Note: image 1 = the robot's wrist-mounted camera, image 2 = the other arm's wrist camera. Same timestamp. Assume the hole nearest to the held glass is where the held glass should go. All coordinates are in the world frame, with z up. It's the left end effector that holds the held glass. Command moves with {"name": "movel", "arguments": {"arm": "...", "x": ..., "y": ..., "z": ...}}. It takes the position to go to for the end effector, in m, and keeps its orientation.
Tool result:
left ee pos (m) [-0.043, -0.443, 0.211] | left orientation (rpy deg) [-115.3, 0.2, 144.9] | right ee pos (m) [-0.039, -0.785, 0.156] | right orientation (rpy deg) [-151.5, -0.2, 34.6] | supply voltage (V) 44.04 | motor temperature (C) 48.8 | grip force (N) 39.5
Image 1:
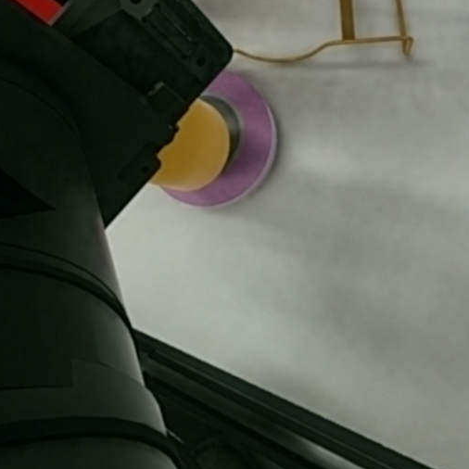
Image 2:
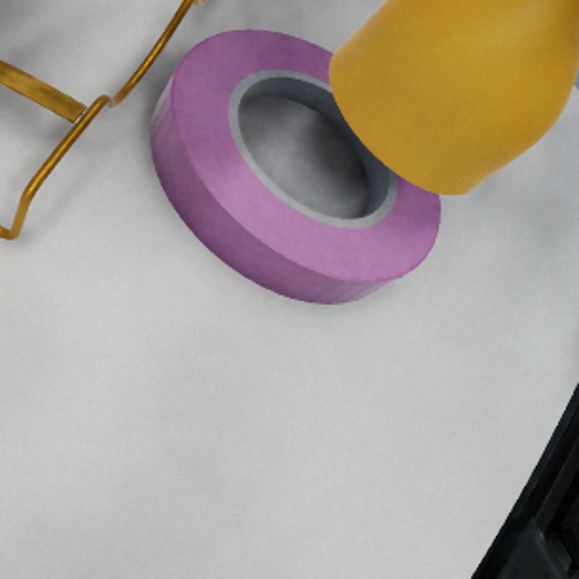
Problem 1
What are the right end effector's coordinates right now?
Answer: [-0.039, -0.785, 0.156]
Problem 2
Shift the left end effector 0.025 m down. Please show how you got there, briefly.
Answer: Now at [-0.043, -0.443, 0.211]
Move by [0.000, 0.000, -0.025]
x: -0.043 + 0.000 = -0.043
y: -0.443 + 0.000 = -0.443
z: 0.211 - 0.025 = 0.186
Final answer: {"name": "movel", "arguments": {"arm": "left", "x": -0.043, "y": -0.443, "z": 0.186}}
